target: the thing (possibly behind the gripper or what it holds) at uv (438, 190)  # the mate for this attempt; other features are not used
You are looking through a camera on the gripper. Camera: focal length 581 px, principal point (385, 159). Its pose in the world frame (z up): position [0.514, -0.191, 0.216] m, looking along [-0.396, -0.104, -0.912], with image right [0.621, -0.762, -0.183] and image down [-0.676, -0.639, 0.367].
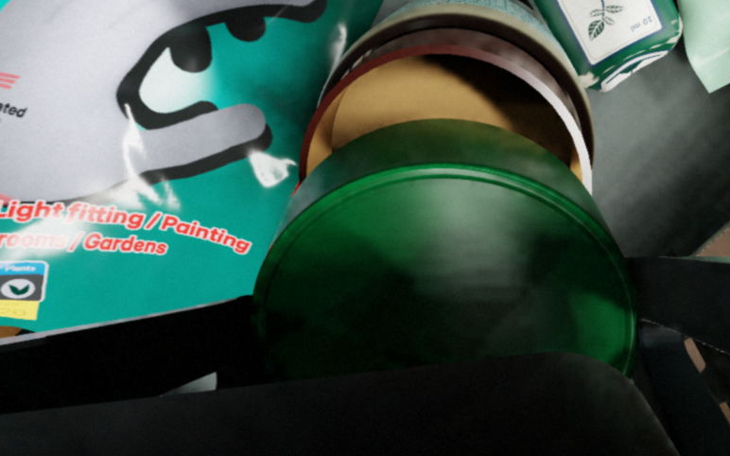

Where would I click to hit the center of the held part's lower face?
(439, 275)

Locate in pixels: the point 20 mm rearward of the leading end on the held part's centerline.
(441, 341)

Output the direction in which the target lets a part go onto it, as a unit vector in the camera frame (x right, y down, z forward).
[0.18, -0.37, 0.91]

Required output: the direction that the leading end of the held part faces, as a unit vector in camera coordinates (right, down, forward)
[0.07, -0.38, 0.92]

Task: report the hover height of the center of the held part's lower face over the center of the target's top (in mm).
6.0 mm

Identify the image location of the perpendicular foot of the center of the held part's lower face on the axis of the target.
(435, 203)

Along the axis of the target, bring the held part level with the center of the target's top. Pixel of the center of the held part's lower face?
(441, 260)

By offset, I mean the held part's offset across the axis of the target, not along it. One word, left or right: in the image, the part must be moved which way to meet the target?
left

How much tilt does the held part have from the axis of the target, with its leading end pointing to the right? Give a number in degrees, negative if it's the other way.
-7

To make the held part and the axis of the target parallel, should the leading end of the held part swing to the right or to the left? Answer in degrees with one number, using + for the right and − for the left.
7

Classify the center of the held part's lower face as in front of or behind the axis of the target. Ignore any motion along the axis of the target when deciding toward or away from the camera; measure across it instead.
behind

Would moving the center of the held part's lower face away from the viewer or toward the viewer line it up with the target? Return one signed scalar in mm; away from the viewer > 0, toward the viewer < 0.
-15.8

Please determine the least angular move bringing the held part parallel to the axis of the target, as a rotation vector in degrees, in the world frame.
[-5, -4, 0]

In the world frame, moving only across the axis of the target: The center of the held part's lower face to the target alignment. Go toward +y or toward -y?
+y

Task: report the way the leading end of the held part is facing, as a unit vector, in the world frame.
[-0.07, 0.09, -0.99]

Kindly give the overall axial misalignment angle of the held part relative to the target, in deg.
7 degrees
